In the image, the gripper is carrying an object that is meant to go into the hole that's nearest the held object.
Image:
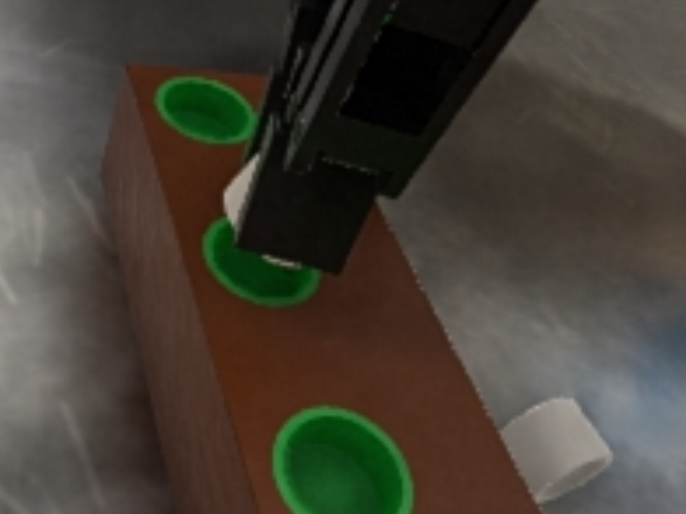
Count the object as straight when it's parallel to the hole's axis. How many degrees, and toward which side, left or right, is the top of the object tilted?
17 degrees, right
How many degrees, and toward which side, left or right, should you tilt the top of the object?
17 degrees, left
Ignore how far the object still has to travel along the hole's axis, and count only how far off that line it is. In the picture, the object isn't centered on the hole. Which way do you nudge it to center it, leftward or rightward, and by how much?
Rightward, 2.1 mm
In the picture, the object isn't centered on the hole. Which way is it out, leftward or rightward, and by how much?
Leftward, 2.1 mm
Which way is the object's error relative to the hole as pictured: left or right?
Left
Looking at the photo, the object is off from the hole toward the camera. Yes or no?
Yes
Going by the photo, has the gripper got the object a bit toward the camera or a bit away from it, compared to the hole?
A bit toward the camera, 2.5 mm.
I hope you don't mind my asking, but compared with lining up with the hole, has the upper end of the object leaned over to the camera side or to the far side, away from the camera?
Far side
